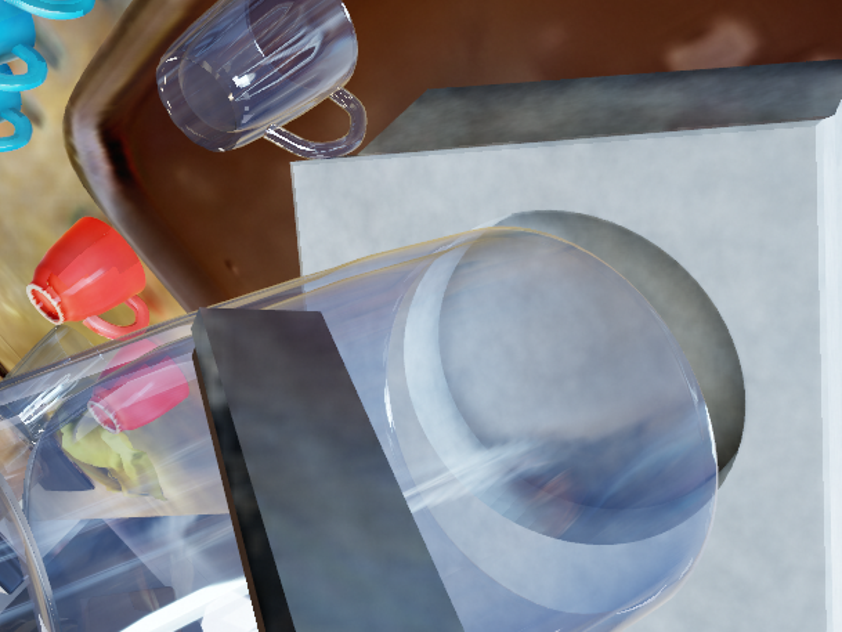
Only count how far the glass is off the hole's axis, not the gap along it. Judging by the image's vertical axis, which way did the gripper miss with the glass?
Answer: Up

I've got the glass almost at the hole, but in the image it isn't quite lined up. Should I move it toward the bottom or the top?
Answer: bottom

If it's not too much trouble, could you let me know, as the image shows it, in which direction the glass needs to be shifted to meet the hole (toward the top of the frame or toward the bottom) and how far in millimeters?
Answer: Toward the bottom of the frame, 4 mm

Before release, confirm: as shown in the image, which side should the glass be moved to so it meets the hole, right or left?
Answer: Left

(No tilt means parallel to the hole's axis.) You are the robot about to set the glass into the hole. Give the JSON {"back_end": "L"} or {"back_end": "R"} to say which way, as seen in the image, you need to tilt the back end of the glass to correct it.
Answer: {"back_end": "R"}
